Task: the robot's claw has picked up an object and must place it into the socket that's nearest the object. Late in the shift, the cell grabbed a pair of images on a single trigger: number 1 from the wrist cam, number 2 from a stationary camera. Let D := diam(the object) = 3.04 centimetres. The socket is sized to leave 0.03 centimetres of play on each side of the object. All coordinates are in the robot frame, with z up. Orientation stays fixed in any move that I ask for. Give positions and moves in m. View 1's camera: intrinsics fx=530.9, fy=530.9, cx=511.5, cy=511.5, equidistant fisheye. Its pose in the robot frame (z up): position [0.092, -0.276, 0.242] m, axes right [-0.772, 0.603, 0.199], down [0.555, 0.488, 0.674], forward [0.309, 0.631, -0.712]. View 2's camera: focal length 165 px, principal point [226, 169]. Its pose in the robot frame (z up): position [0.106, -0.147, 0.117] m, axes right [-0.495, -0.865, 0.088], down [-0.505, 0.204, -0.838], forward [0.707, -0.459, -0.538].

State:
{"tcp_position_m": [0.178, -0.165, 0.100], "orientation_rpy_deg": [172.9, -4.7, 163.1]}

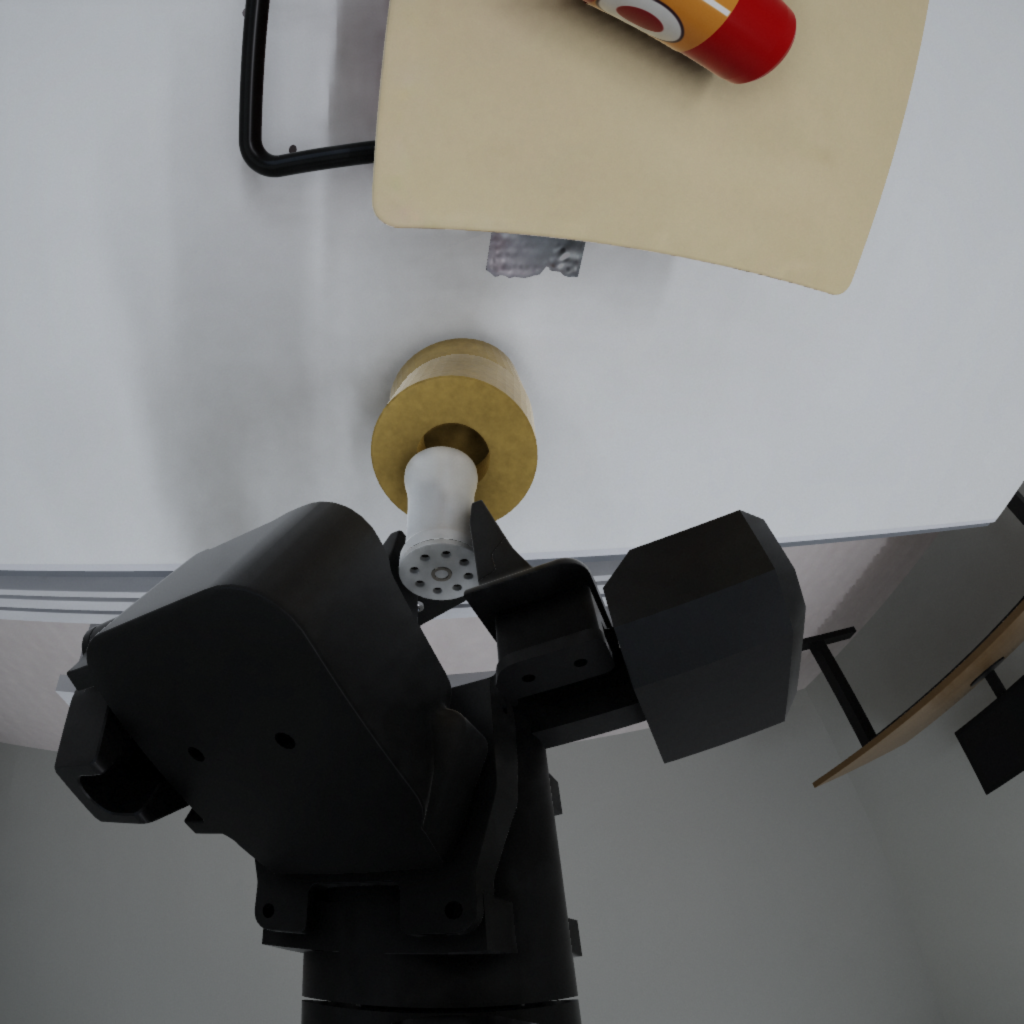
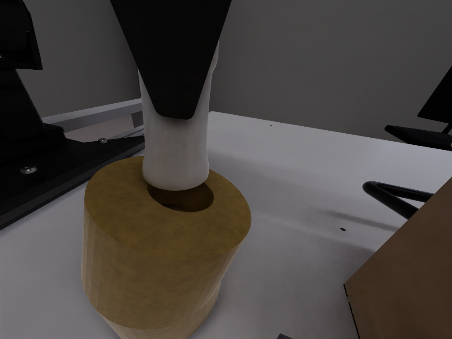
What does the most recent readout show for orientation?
[172.9, -4.7, 163.1]

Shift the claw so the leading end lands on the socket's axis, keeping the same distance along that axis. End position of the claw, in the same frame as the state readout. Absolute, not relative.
[0.171, -0.166, 0.100]
